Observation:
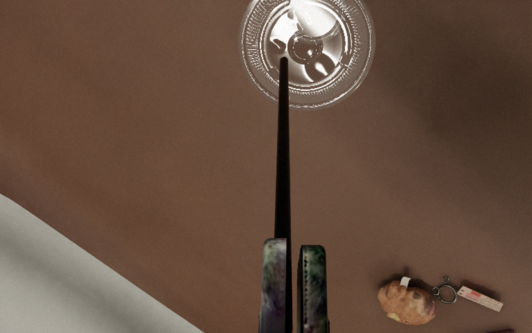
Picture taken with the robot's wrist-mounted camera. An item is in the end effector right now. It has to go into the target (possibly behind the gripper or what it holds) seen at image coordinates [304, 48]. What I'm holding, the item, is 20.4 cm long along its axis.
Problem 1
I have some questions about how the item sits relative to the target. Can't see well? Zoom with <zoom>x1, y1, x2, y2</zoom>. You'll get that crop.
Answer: <zoom>180, 0, 450, 270</zoom>
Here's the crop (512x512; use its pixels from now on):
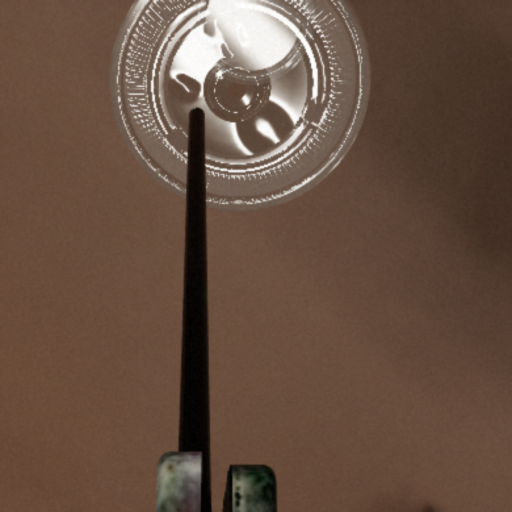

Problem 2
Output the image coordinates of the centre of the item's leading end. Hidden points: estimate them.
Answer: (196,115)

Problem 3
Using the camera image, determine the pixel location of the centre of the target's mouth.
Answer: (236,91)

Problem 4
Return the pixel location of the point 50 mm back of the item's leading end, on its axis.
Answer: (196,172)

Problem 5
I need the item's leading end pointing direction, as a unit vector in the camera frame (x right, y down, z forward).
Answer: [0.04, -0.57, 0.82]

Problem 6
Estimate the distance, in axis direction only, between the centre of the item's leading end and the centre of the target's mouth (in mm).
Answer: 26.3 mm

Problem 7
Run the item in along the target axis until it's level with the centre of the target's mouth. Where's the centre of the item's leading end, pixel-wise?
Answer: (203,95)

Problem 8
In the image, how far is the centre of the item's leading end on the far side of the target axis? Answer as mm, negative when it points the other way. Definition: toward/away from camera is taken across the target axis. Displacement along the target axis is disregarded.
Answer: 5.2

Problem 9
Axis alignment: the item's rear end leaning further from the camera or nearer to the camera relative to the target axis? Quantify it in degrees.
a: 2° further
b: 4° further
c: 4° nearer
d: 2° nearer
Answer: a

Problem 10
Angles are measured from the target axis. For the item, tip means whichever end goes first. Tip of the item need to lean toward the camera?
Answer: No

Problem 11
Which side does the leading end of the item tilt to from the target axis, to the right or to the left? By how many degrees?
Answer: Left, 7°
